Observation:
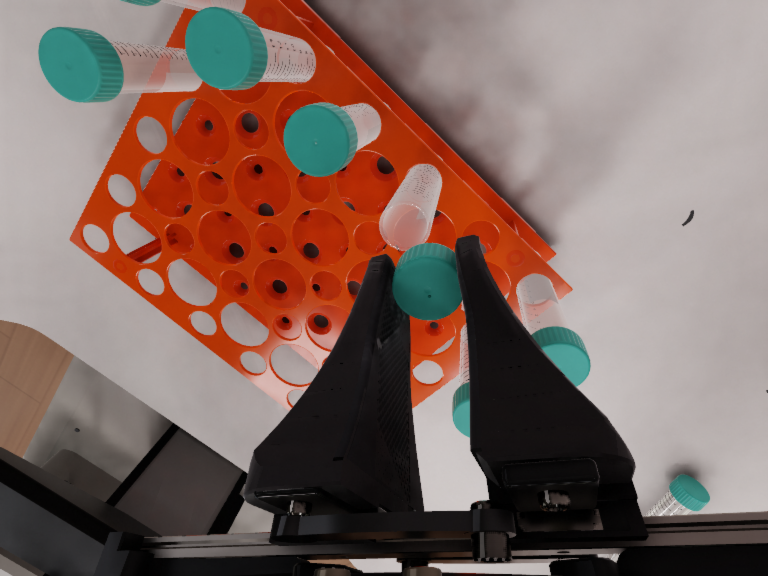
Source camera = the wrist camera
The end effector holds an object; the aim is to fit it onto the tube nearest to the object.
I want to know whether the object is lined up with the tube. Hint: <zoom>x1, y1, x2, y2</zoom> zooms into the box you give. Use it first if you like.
<zoom>350, 180, 550, 380</zoom>
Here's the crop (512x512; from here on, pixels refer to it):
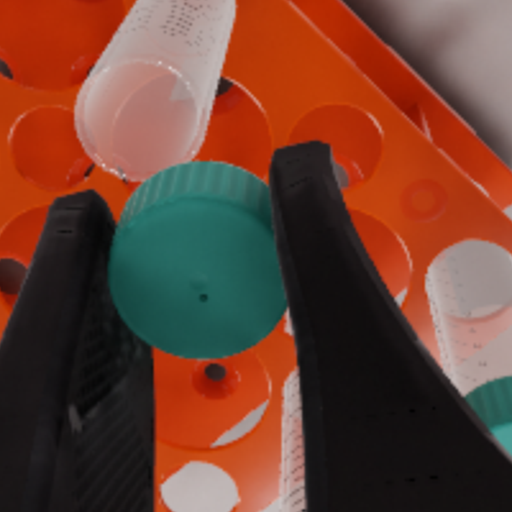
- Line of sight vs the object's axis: 25°
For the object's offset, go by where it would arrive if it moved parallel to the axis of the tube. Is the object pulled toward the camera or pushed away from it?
pushed
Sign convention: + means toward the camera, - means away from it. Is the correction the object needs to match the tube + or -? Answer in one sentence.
The correction is +.
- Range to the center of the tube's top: 13.9 cm
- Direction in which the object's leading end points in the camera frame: [0.16, -0.44, 0.88]
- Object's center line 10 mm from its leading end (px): [199, 280]
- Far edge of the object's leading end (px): [180, 317]
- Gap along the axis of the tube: 9.4 mm
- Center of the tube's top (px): [139, 119]
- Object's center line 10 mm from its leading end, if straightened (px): [197, 278]
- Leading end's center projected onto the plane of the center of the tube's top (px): [210, 214]
